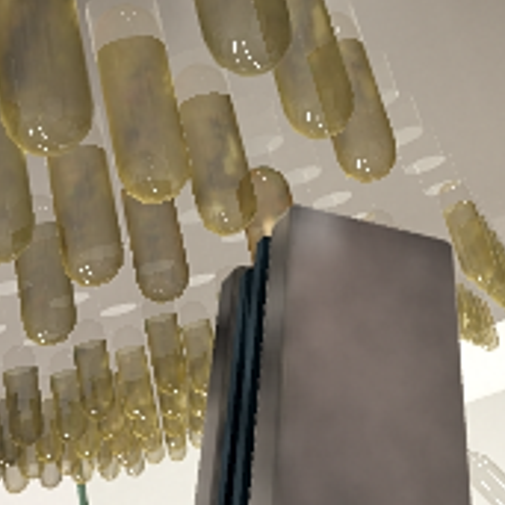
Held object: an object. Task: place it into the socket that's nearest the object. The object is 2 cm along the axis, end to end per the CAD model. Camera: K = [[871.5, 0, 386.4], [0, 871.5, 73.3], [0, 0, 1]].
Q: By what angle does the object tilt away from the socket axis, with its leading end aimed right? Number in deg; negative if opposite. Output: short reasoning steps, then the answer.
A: Leading end at (258,169)
10 mm back along its center line: (277,248)
If it were straight, that would be at (278,250)
The difference has a component of 1.0 px left
At about 9.06 px/mm, that's 1.0 / 9.06 = 0.1 mm
Its rear end leans asin(0.1 / 10) = 1° that way, so its leading end points right
Final answer: 1
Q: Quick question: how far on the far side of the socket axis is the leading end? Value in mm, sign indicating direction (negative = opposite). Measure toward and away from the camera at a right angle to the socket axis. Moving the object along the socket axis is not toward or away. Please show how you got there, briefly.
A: Leading end at (258,169), socket at (258,146)
Gap along the axis ≈ 4.4 mm
Pushed straight in, it lands at (249,135)
Its miss has a component of 12.3 px to the near side
Scale that way ≈ 3.15 px/mm
Offset = 12.3 / 3.15 = 3.9 mm
Final answer: -3.9
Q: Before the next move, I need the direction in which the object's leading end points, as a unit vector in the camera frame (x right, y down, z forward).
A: [-0.29, -0.83, 0.48]
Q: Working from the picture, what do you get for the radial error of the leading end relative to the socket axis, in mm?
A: 4.0 mm
